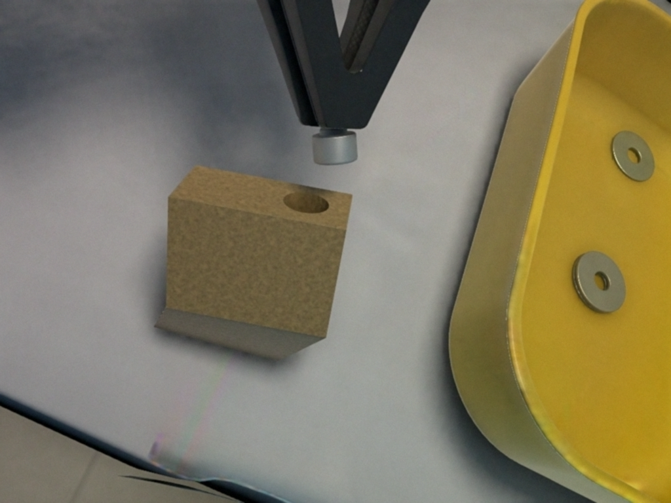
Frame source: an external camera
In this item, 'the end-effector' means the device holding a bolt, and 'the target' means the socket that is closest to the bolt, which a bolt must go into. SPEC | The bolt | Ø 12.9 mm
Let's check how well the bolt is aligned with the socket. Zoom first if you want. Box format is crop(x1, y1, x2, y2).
crop(250, 120, 390, 260)
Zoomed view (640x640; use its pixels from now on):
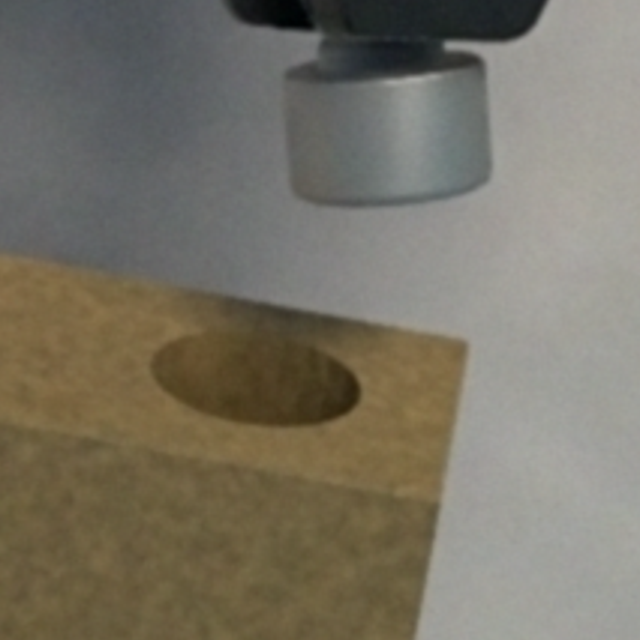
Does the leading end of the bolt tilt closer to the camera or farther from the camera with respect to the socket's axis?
closer
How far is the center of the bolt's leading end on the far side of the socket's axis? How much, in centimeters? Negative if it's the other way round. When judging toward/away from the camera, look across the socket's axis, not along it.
0.27
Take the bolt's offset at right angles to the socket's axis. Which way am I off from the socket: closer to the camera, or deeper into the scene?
Deeper into the scene.
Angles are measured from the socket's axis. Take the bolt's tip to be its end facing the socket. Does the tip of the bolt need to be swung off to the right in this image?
No.
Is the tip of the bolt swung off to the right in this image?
Yes.
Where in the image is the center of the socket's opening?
(256, 377)
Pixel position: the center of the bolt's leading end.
(392, 190)
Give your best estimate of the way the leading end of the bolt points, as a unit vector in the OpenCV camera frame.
[0.08, 0.94, 0.32]
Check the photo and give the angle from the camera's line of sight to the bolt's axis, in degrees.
80
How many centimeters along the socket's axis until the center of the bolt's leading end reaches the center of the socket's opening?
1.33 cm
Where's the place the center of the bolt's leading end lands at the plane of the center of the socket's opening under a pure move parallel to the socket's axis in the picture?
(360, 376)
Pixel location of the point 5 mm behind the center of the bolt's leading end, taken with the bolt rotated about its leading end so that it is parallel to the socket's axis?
(404, 116)
